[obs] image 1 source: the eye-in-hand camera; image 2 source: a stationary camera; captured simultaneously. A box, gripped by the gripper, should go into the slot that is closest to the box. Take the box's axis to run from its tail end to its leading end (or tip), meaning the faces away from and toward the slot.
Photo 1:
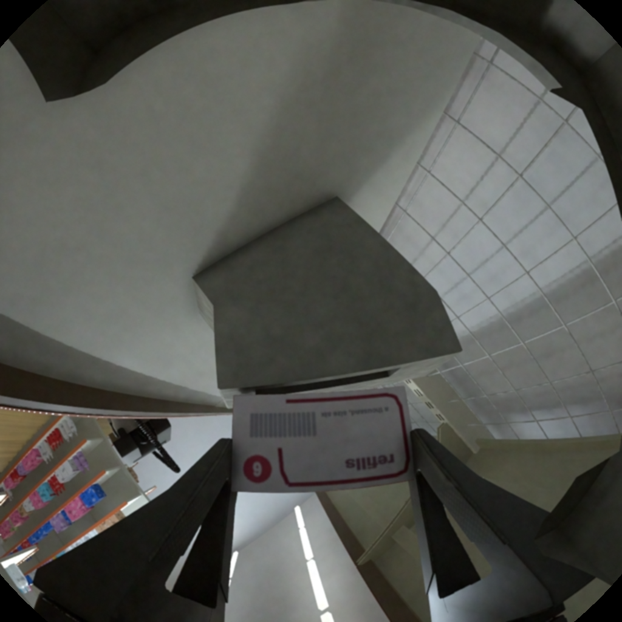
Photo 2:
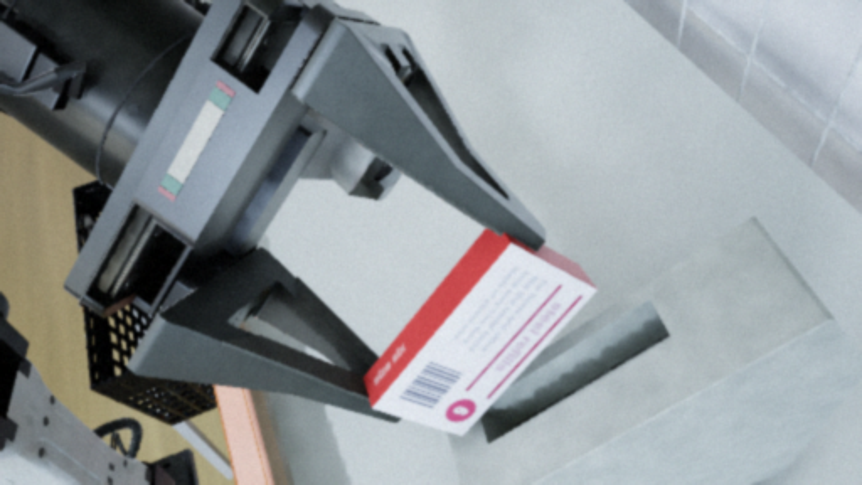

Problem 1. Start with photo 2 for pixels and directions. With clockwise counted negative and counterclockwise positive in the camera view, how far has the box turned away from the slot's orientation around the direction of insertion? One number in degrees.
+10°
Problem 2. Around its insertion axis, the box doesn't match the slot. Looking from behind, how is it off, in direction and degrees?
Counter-clockwise by 10°
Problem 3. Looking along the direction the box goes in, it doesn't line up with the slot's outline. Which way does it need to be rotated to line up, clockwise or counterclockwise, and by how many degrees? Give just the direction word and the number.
clockwise 10
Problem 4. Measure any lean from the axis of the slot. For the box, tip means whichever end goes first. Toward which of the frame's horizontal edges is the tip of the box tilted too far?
Toward the top edge
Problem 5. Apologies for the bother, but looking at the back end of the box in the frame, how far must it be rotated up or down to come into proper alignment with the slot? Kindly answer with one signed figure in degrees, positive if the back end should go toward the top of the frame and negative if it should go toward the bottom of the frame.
+6°
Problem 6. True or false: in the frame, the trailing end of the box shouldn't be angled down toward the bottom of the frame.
True
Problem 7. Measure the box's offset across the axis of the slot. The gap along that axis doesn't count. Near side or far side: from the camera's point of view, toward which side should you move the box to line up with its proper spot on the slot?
Near side
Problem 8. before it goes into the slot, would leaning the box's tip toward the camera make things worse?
yes
